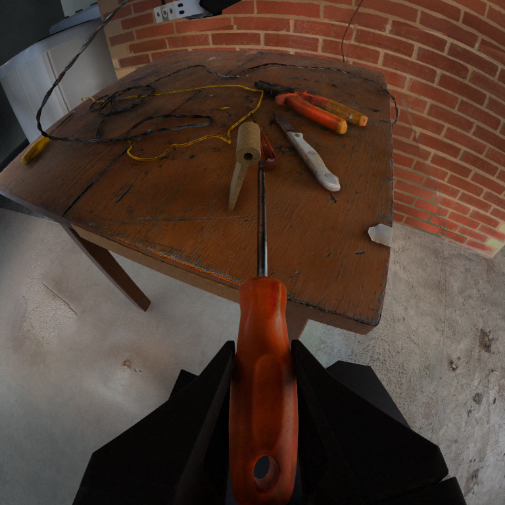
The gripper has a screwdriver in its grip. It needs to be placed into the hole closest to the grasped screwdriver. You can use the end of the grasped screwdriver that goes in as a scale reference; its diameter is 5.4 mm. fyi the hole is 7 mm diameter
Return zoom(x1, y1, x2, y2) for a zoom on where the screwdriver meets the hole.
zoom(210, 110, 310, 210)
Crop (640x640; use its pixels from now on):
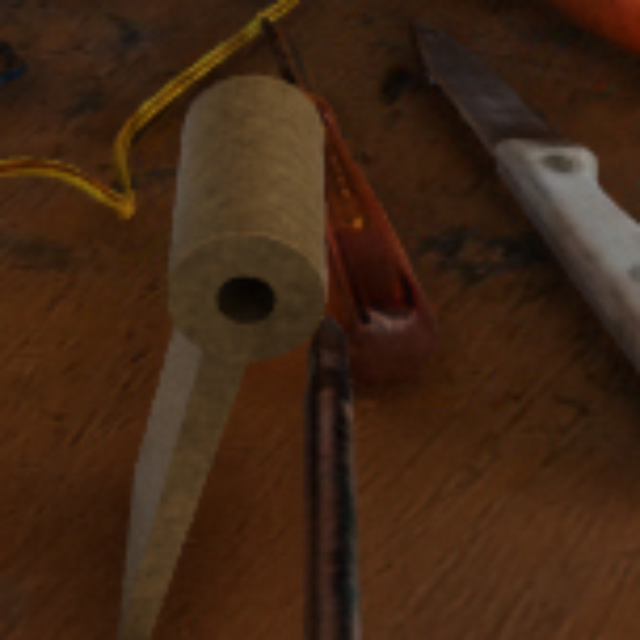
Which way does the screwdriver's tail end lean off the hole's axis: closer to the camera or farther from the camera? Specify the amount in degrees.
closer, 4 degrees
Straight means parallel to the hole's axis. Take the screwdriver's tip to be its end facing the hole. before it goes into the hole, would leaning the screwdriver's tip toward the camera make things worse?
no
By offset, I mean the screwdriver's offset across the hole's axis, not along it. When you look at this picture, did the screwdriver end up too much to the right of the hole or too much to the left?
right
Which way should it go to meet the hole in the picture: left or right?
Left
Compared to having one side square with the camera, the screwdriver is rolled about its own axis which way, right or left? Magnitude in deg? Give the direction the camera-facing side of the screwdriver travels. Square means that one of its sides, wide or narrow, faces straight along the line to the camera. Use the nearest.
right, 23 degrees
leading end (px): [326, 318]
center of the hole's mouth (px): [246, 299]
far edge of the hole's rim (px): [246, 323]
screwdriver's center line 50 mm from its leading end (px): [333, 601]
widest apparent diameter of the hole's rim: 60 px
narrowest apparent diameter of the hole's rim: 47 px
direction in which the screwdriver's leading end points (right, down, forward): [0.01, -0.79, 0.61]
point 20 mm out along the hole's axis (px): [241, 404]
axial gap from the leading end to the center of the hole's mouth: 3.8 mm
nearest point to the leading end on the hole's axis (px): [245, 318]
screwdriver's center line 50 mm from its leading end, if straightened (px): [332, 626]
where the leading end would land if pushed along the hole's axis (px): [326, 299]
